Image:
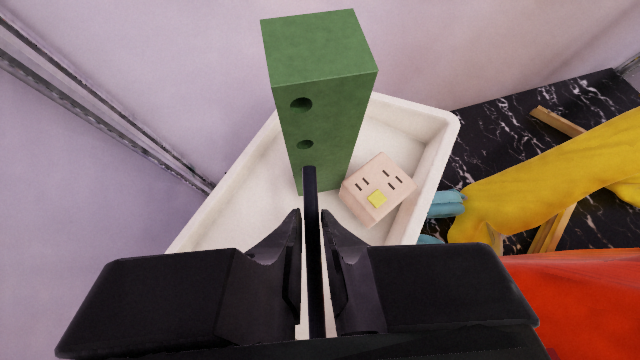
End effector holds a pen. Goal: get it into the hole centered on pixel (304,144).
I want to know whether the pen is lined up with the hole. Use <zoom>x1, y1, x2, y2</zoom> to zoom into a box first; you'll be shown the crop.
<zoom>250, 120, 350, 220</zoom>
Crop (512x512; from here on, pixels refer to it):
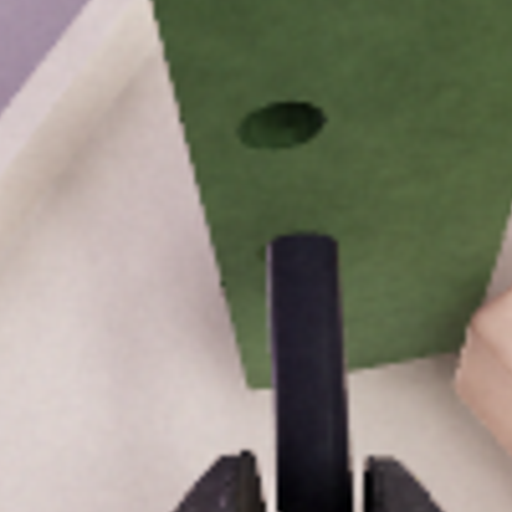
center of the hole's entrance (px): (281, 126)
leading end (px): (302, 245)
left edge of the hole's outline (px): (236, 136)
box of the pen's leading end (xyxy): [266, 232, 338, 257]
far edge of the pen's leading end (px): (305, 257)
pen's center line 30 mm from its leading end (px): (313, 461)
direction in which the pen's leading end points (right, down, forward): [-0.06, -0.96, 0.29]
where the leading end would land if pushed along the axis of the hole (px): (289, 186)

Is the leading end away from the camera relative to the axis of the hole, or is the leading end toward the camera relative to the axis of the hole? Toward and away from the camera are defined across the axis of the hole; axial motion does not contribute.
away

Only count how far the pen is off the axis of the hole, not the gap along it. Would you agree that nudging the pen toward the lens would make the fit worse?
No

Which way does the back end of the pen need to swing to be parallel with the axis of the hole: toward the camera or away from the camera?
toward

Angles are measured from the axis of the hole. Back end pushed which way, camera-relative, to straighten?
Toward the camera.

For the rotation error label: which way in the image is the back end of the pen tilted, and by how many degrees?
Left, 8.6°

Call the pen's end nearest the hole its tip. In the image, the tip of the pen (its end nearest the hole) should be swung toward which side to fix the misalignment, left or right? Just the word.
left
